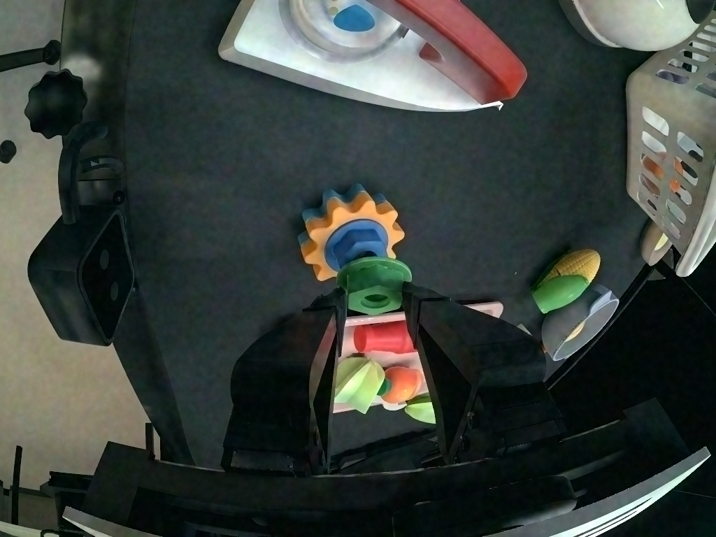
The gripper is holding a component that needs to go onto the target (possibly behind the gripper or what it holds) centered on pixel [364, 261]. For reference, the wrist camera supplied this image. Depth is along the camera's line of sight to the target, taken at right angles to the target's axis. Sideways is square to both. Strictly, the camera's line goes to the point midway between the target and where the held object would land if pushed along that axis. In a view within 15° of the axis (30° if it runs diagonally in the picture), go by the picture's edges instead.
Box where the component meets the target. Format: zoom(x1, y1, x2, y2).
zoom(320, 210, 430, 320)
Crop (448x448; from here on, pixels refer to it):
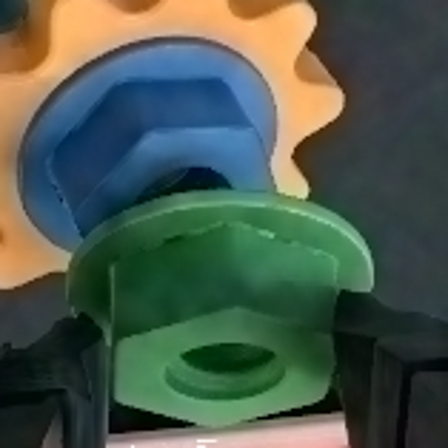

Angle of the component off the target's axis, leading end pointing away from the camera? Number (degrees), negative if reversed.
-6

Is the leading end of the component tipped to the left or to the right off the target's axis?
right

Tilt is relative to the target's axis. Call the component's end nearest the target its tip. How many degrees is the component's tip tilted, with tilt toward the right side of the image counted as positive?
21°

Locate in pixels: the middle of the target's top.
(182, 211)

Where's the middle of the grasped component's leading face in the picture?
(219, 276)

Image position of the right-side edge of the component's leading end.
(369, 246)

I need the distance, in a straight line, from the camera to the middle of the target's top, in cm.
16.0 cm

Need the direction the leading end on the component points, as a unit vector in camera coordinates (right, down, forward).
[-0.02, -0.82, 0.56]

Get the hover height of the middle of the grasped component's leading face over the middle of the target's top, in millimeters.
12.1 mm

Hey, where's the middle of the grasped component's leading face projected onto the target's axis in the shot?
(218, 278)

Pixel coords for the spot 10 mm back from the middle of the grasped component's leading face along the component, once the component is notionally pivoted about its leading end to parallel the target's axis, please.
(252, 337)

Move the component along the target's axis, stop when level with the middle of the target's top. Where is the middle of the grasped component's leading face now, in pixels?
(182, 209)
